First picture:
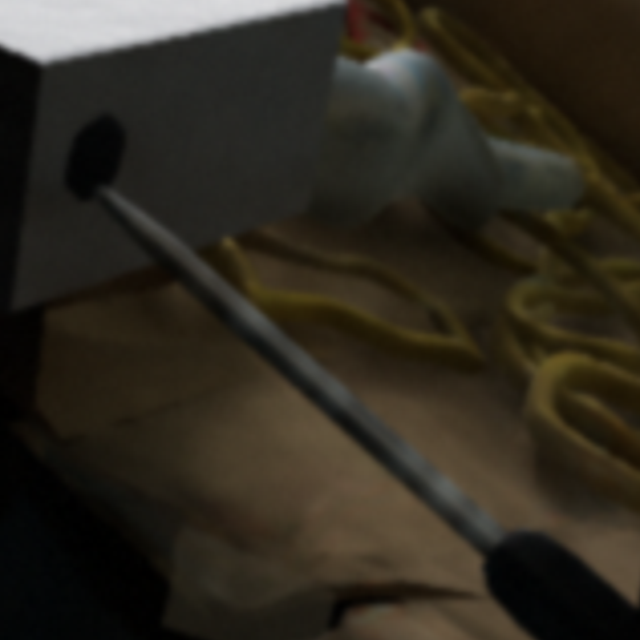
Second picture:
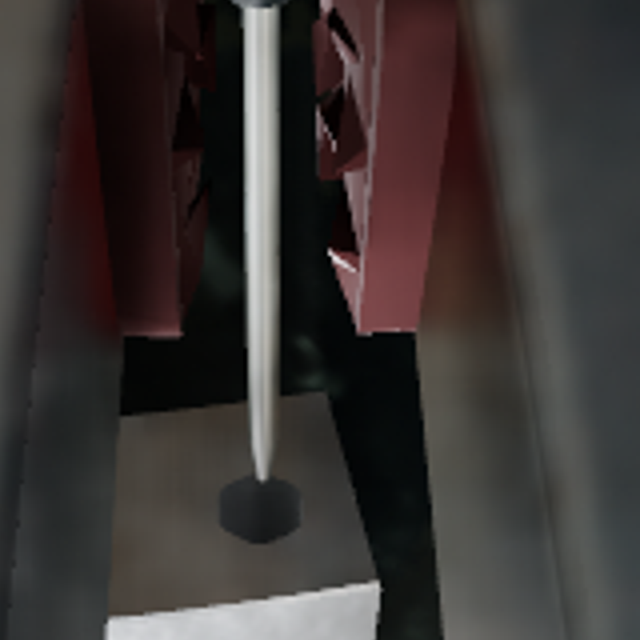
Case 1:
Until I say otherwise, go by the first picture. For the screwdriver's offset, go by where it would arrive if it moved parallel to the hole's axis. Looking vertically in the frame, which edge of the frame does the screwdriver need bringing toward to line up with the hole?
The top edge

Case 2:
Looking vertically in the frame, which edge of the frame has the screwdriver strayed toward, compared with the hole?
The bottom edge

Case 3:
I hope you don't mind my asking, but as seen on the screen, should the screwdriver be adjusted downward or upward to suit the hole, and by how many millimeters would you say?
Upward, 2 mm

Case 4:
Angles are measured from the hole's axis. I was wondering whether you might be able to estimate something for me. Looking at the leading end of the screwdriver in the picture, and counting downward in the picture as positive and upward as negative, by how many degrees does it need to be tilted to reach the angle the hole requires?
+16°

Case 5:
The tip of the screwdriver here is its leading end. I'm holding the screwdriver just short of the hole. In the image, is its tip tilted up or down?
Up

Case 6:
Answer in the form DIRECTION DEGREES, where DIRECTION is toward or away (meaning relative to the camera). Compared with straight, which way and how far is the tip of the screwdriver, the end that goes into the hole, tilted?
toward 5

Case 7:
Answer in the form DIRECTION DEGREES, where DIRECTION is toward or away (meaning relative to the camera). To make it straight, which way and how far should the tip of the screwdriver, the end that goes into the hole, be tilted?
away 5

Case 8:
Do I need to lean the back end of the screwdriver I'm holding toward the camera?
Yes.
